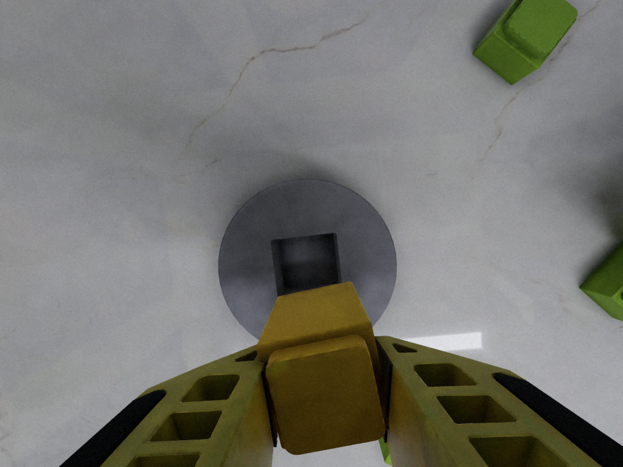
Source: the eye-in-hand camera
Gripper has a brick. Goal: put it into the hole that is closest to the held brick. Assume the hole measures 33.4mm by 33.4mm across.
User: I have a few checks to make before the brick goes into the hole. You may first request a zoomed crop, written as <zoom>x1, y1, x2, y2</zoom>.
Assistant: <zoom>140, 200, 400, 460</zoom>
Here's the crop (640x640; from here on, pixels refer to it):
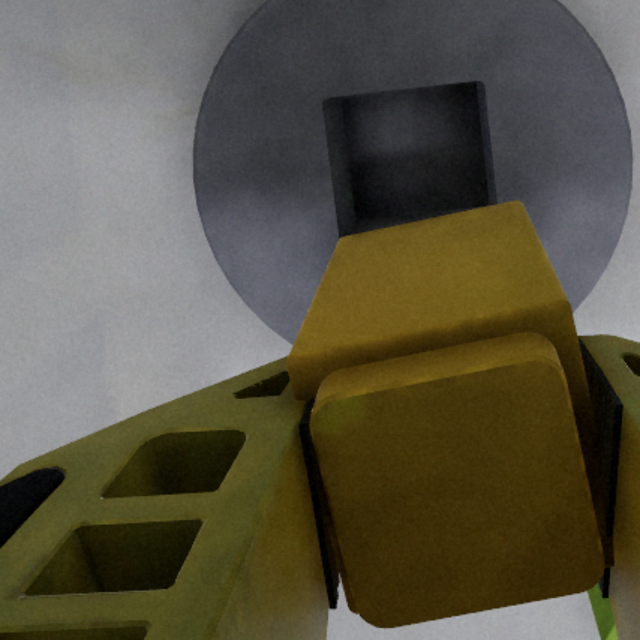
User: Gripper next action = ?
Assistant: Turn the brick 6 degrees clockwise, as seen from its rear end. Shift the brick 6.9 mm to the left and 18.2 mm toward the viewer. Then push it straight in.
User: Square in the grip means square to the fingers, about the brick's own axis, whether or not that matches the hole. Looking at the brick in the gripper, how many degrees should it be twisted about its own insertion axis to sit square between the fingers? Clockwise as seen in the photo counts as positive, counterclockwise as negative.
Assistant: 10°
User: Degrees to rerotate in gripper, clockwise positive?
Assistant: +10°
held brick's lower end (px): (449, 307)
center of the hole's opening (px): (412, 169)
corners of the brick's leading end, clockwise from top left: (336, 237), (522, 198), (560, 376), (378, 412)
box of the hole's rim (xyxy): [321, 80, 501, 257]
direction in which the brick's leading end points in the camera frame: [0.02, -0.10, 0.99]
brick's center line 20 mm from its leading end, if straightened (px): (453, 369)
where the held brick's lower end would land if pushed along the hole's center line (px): (445, 256)
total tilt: 1 degree
